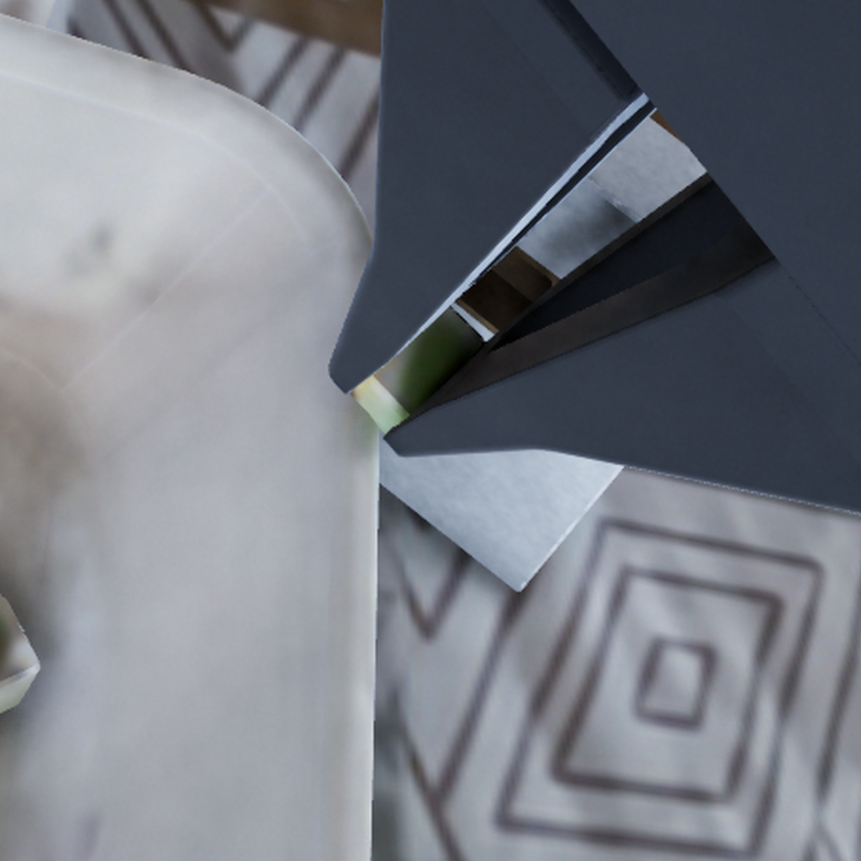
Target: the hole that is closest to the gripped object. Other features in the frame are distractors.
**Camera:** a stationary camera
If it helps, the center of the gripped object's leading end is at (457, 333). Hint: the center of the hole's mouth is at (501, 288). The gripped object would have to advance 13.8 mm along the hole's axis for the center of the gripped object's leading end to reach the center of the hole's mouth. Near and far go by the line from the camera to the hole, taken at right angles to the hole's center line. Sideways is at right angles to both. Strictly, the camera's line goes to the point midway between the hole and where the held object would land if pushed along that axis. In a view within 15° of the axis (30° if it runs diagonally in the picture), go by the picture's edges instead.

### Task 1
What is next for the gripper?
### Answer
Tilt the gripped object's rear end 22 degrees closer to the camera, pivoting on its leading end. Turn it 7 degrees counterclockwise, as seen from its rear end. Shift the gripped object 3 mm farther from the camera. Then guide it straight in.
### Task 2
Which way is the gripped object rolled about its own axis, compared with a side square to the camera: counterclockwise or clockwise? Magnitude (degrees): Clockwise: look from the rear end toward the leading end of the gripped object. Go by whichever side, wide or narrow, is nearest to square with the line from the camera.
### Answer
counterclockwise, 3 degrees
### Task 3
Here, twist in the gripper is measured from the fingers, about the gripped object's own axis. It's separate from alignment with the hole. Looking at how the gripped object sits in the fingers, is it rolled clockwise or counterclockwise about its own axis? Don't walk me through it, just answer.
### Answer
counterclockwise
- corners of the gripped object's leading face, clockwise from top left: (447, 297), (489, 340), (466, 367), (425, 325)
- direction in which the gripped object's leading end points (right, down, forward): [0.68, -0.69, 0.27]
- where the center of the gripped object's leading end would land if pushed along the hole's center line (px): (515, 273)
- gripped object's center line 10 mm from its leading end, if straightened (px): (411, 379)
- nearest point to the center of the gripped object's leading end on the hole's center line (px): (443, 347)
